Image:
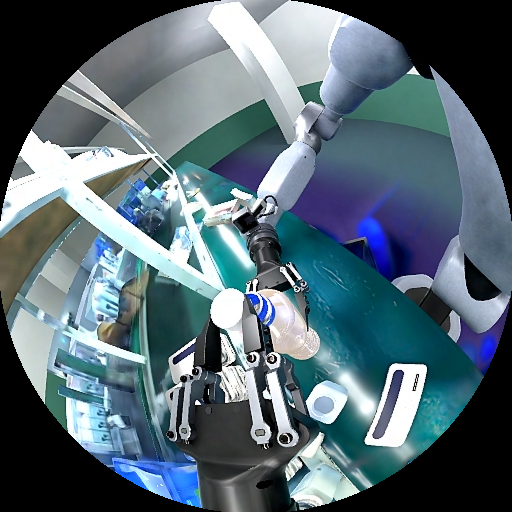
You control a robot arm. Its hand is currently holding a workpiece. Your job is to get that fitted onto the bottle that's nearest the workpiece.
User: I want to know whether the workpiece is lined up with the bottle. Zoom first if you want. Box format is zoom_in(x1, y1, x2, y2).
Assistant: zoom_in(180, 270, 280, 370)
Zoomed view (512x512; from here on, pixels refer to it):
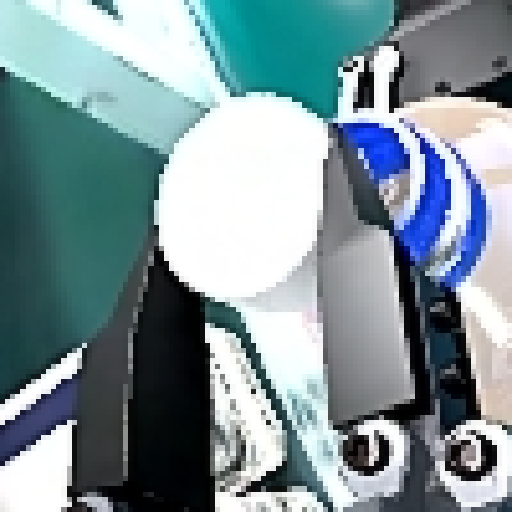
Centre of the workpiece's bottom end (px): [285, 216]
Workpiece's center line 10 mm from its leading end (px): [254, 200]
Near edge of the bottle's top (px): [407, 221]
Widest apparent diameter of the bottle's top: 166 px
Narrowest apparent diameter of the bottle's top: 132 px
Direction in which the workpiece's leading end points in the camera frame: [0.45, 0.51, 0.73]
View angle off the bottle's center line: 37.6°
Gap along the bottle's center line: 2 mm
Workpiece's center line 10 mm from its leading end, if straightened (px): [253, 197]
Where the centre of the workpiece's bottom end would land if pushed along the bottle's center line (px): [291, 219]

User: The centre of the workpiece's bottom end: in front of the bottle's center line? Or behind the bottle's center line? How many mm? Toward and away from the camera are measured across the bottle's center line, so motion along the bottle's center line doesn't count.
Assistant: Behind, 6 mm

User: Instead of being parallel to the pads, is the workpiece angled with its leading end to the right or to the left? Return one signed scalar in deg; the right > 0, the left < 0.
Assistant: 0.0

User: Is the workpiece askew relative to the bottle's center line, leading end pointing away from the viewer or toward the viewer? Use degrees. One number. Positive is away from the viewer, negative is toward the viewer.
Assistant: 3.2

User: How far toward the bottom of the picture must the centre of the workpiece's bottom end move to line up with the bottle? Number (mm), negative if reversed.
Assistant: -11

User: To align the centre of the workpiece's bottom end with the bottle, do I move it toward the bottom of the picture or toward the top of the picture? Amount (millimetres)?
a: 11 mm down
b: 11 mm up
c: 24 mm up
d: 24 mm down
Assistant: b
